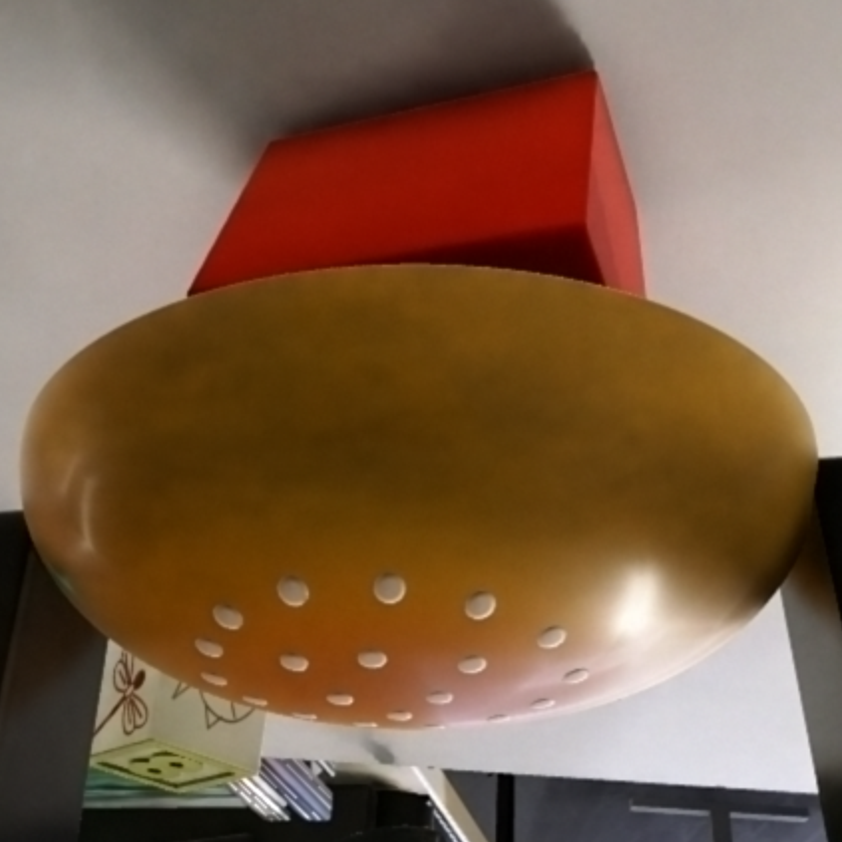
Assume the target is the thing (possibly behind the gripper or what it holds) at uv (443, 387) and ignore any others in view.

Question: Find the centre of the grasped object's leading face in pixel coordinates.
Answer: (419, 493)
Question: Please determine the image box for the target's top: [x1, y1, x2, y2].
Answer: [177, 223, 668, 499]
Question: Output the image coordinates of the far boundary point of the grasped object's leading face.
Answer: (411, 623)
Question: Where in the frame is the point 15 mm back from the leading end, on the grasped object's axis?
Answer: (418, 643)
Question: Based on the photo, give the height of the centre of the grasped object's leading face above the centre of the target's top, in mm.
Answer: 12.9 mm
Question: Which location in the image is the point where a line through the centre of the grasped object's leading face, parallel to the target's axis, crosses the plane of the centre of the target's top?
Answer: (427, 383)
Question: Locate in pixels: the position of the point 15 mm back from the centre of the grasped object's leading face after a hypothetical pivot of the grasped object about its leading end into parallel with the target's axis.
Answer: (408, 640)
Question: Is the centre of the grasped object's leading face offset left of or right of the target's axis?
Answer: Left
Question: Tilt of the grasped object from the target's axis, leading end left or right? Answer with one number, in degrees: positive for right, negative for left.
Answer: -3
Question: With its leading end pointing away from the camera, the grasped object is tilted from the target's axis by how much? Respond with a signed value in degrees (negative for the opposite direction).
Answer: -3
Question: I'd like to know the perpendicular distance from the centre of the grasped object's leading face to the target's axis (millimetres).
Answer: 1.7 mm
